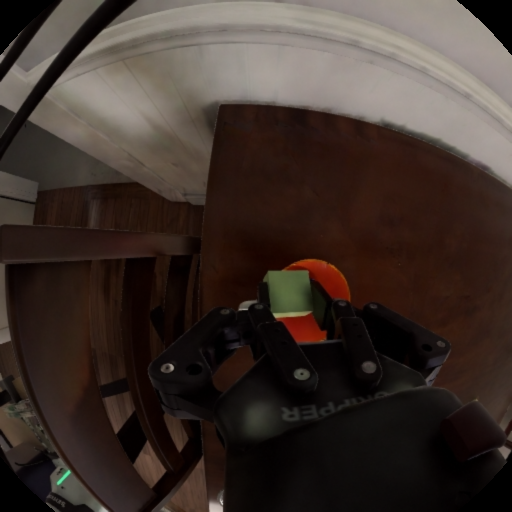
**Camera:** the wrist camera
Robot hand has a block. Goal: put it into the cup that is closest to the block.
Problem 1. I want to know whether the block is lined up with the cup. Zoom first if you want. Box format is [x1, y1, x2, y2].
[130, 110, 400, 380]
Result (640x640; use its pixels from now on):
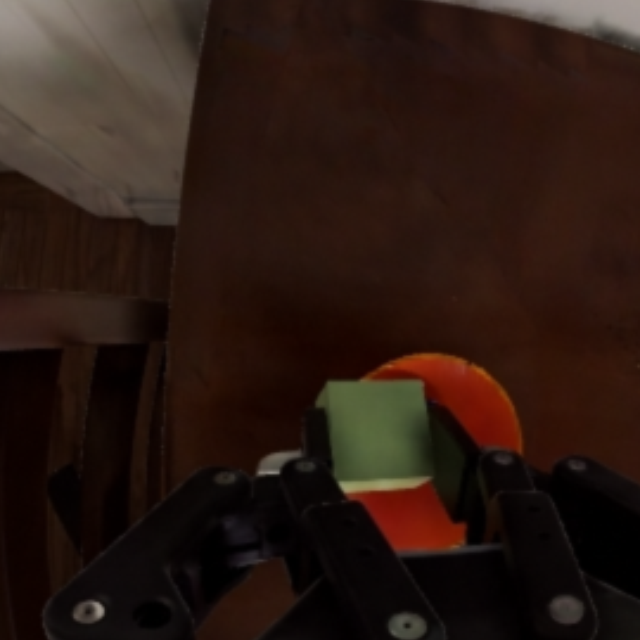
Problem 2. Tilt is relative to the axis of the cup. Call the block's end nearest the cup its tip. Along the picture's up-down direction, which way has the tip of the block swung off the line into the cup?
Downward
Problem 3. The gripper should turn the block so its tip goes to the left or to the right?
So the tip goes to the right.
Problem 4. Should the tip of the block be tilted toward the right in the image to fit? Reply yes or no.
yes
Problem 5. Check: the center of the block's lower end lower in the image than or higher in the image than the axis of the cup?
Higher
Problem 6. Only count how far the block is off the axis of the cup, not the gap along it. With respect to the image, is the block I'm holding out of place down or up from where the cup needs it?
up
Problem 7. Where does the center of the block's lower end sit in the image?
[365, 445]
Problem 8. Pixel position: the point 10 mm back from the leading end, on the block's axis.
[373, 436]
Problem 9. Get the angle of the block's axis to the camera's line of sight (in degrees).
22.0
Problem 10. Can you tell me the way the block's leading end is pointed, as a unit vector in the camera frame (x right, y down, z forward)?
[-0.16, 0.43, 0.89]
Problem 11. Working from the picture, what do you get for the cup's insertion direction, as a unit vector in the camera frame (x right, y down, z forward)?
[0.01, -0.02, 1.00]
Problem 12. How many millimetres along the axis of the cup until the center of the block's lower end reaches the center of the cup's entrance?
Can't tell exactly at this size: about 4 to 25 mm. A closer look would settle it.
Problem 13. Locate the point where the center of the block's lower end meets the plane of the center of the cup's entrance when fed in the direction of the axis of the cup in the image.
[361, 438]
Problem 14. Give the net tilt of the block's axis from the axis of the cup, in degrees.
28.4
